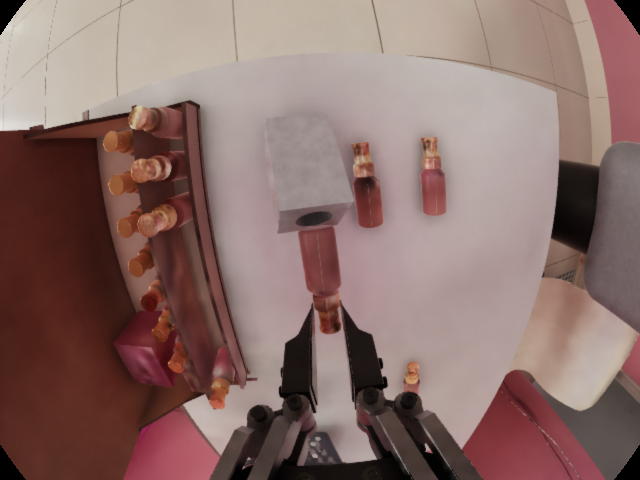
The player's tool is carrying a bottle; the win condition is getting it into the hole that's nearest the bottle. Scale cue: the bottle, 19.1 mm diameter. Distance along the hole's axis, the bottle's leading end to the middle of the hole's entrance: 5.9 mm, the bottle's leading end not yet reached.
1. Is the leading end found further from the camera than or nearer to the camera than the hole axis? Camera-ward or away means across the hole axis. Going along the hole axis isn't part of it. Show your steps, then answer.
Leading end at (315, 227), hole at (313, 219)
Gap along the axis ≈ 5.9 mm
Pushed straight in, it lands at (313, 216)
Its miss has a component of 2.8 px nearer to the camera
Scale that way ≈ 0.64 px/mm
Offset = 2.8 / 0.64 = 4.4 mm
Final answer: nearer
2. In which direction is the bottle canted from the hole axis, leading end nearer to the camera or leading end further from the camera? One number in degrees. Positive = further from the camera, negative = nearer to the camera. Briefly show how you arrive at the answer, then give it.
If it were straight, the bottle would be seen about 73° from end-on
It's seen about 98° from end-on
Its back end leans 98 - 73 = 25° further from the camera, so its leading end points nearer to the camera
Final answer: -25
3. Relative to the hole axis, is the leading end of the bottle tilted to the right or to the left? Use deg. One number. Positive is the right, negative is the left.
4
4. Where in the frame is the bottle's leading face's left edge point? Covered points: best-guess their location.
(297, 230)
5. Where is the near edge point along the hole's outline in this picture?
(312, 212)
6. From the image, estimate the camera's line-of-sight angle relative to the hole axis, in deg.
71°
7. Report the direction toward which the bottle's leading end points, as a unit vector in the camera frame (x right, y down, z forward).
[-0.14, -0.97, -0.19]
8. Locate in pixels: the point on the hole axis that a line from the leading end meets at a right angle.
(316, 229)
